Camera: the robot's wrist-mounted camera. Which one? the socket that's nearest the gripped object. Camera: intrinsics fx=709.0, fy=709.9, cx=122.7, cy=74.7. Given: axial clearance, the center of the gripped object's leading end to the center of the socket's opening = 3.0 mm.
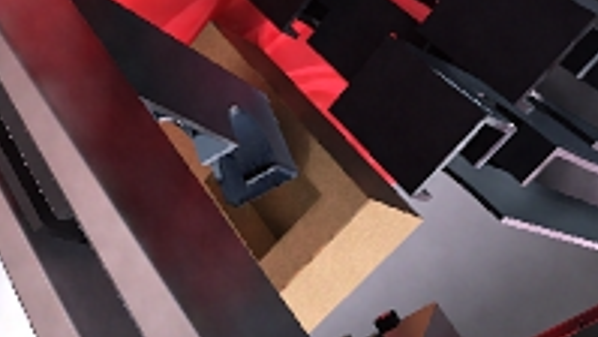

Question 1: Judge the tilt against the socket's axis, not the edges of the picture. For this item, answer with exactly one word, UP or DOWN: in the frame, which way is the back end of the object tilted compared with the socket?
UP

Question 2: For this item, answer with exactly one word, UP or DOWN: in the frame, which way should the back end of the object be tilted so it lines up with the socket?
DOWN

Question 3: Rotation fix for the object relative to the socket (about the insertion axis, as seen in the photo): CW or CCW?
CCW

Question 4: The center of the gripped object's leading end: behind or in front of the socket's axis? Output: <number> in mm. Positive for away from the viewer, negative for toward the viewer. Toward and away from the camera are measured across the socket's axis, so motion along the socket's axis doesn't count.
4.9

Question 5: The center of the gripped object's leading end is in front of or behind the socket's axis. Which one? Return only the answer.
behind

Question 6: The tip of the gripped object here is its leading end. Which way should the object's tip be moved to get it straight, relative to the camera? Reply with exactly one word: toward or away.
toward

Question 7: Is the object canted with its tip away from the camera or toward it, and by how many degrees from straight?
Tip away from the camera, 7°

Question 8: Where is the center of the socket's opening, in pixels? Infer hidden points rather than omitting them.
(258, 187)

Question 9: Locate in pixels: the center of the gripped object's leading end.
(251, 150)

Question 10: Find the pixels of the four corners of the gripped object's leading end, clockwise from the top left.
(208, 128), (265, 93), (299, 174), (237, 208)

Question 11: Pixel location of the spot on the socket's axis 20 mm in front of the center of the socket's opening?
(216, 173)

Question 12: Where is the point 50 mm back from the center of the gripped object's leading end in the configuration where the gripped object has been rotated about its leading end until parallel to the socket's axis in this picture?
(137, 104)

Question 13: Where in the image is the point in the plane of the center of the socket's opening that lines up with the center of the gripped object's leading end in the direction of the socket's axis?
(257, 152)
